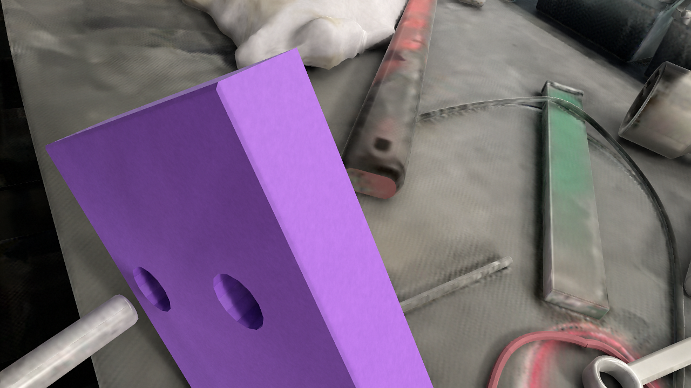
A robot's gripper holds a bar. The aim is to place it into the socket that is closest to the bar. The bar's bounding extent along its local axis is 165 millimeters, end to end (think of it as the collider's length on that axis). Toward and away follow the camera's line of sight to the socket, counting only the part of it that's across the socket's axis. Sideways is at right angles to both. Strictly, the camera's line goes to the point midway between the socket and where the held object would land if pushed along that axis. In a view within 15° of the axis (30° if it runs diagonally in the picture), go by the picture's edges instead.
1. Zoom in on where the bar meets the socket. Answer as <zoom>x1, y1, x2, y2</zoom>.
<zoom>0, 158, 230, 388</zoom>
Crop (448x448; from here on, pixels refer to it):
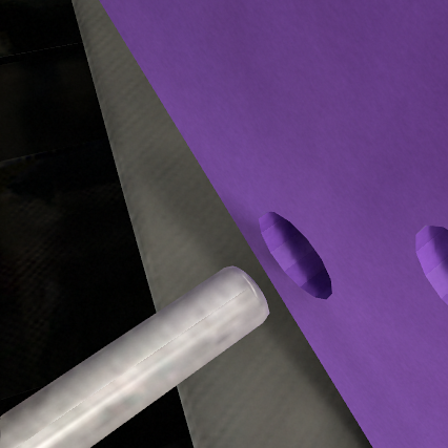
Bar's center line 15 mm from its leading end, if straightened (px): (151, 363)

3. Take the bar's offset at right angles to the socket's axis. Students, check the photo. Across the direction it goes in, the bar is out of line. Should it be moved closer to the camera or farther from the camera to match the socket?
Closer

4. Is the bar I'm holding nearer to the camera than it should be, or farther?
It's farther than it should be.
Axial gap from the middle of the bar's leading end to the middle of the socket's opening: 6.0 mm
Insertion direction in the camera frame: [0.57, -0.48, 0.67]

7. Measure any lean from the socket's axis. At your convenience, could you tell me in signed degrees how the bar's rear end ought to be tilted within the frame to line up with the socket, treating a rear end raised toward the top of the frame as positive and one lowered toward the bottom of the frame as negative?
-2°

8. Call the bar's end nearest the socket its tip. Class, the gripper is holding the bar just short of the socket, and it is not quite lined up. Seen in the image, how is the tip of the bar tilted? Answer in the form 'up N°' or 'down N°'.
down 2°
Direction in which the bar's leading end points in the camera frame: [0.62, -0.46, 0.63]
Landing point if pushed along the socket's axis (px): (289, 262)
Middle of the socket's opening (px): (295, 255)
